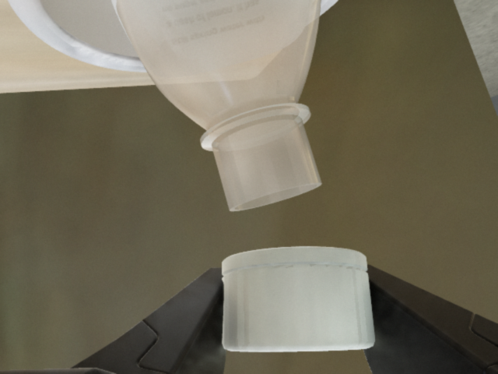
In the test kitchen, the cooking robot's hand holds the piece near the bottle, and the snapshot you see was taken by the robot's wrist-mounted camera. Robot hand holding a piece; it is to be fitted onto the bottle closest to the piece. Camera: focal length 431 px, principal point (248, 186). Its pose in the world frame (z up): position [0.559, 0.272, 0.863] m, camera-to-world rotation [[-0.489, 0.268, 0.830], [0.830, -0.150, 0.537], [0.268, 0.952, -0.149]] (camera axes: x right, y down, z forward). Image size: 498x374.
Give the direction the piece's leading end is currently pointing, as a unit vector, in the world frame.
[0.03, 0.30, -0.95]
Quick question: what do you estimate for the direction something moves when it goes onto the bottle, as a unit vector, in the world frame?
[0.00, 0.00, -1.00]
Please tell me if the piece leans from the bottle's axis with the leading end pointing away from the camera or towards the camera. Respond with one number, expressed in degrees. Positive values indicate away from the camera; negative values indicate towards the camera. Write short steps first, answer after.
If it were straight, the piece would be seen about 92° from end-on
It's seen about 81° from end-on
Its back end leans 92 - 81 = 11° towards the camera, so its leading end points away from the camera
=> 11
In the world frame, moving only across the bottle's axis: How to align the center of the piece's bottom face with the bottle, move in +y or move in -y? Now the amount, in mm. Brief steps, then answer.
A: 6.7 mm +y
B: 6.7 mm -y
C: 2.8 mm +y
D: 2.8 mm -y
Move right ≈ 0.2 mm, along [-0.59, 0.81, 0.00]
Move away from the camera ≈ 11.1 mm, along [0.81, 0.59, 0.00]
y: 0.2 × 0.81 + 11.1 × 0.59 = 6.7 mm
=> A
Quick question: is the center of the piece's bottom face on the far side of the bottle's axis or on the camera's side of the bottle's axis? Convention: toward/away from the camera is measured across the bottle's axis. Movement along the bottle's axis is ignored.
camera's side
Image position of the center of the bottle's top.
(275, 197)
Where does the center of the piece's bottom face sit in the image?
(292, 260)
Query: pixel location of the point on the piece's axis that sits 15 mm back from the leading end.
(296, 329)
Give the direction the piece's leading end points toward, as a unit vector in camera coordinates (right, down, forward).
[-0.02, -0.94, 0.33]
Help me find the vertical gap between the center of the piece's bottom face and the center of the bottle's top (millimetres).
16.0 mm
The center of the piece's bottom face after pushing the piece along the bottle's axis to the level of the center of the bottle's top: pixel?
(273, 193)
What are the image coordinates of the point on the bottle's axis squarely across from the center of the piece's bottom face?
(293, 258)
